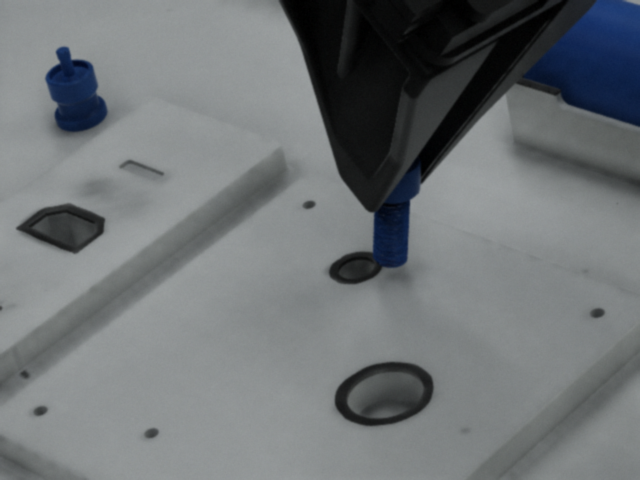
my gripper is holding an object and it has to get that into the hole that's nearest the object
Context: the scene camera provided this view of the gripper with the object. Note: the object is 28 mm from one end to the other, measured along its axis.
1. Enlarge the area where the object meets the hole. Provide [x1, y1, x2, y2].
[310, 130, 520, 340]
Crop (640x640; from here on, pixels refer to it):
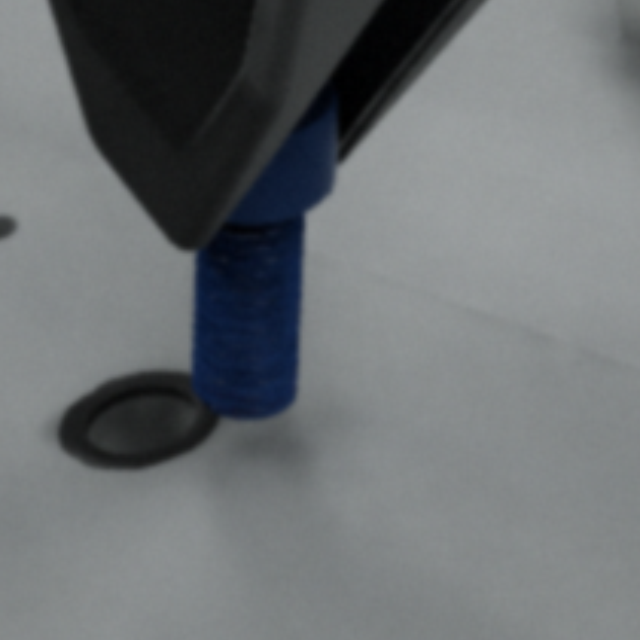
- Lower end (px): [244, 388]
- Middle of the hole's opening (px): [141, 419]
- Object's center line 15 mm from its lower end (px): [242, 232]
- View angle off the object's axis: 51 degrees
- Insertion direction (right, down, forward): [0.19, 0.80, 0.56]
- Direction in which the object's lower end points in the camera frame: [0.03, 0.79, 0.62]
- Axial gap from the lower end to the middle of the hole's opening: 4.7 mm
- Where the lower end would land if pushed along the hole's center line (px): [255, 438]
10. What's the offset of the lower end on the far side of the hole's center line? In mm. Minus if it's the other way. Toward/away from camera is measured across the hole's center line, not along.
-5.8
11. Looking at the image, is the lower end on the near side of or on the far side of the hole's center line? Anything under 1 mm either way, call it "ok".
Near side
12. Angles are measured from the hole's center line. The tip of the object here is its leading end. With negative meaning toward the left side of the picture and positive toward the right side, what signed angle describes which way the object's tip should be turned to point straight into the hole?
+9°
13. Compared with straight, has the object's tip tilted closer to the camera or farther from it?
Farther from the camera.
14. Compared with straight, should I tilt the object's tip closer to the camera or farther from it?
Closer to the camera.
